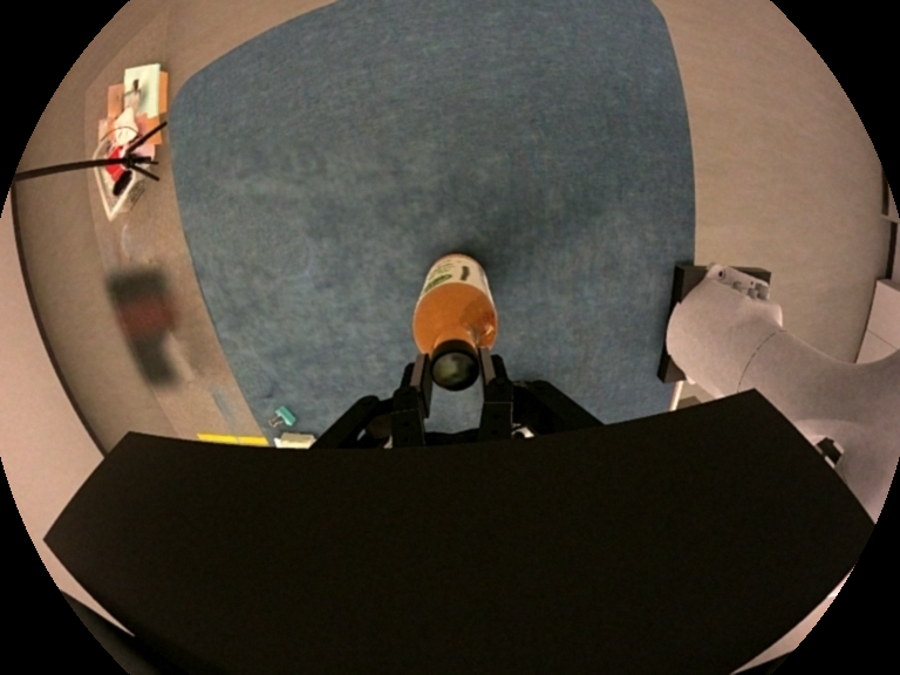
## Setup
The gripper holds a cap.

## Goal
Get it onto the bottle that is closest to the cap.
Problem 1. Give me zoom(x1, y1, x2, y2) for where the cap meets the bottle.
zoom(390, 310, 510, 430)
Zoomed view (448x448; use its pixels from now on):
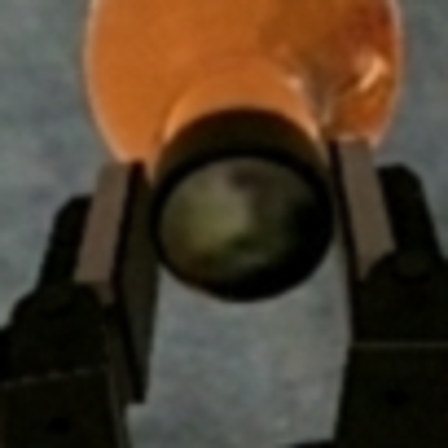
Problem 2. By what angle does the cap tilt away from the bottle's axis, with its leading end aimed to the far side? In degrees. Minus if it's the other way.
-1
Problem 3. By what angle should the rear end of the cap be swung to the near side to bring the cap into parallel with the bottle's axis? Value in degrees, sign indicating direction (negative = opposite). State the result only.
1
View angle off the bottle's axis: 28°
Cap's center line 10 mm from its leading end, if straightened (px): (240, 214)
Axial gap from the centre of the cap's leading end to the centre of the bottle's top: 2 mm
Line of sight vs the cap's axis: 30°
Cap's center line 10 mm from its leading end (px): (240, 215)
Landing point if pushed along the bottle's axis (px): (241, 179)
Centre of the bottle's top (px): (239, 170)
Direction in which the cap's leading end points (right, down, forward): [0.03, -0.43, 0.90]
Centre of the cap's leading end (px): (241, 184)
